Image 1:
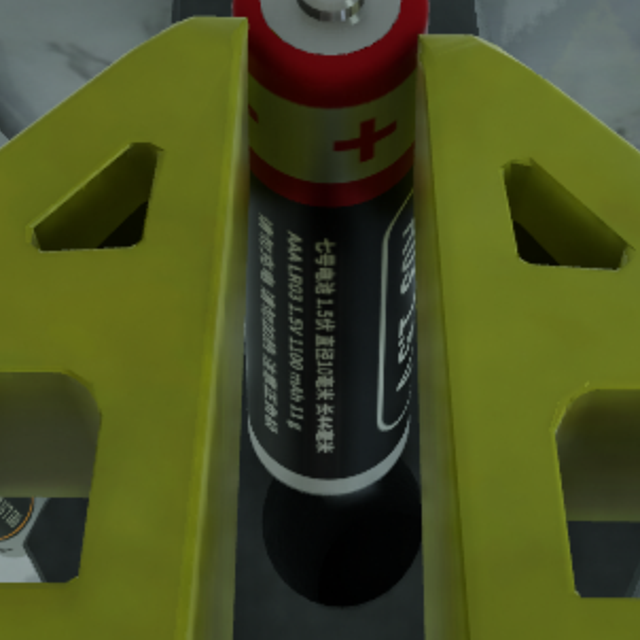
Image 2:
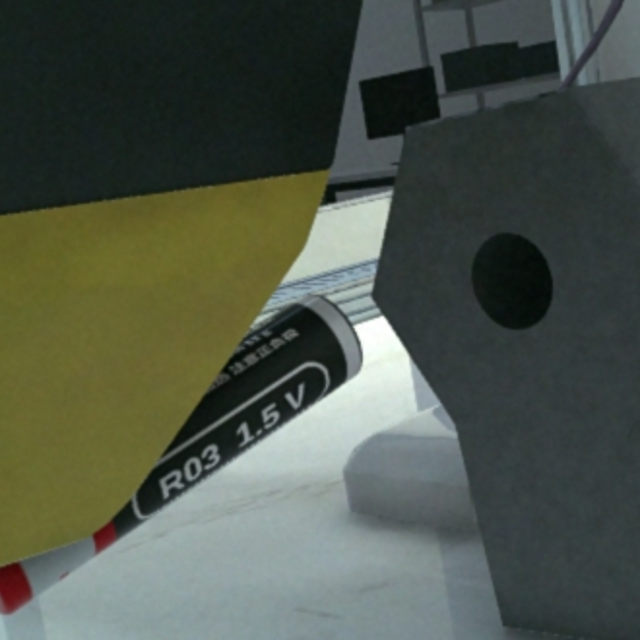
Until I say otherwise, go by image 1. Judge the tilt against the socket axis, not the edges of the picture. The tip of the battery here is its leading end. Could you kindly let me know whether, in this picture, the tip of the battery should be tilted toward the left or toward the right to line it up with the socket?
The tip should be tilted toward the right.
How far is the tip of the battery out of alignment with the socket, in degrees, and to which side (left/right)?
8 degrees, left
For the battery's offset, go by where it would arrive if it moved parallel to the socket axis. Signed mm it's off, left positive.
-3 mm
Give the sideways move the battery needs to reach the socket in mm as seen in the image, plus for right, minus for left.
-3 mm
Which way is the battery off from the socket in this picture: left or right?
right
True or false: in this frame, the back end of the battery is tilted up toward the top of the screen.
True
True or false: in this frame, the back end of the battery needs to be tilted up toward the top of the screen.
False
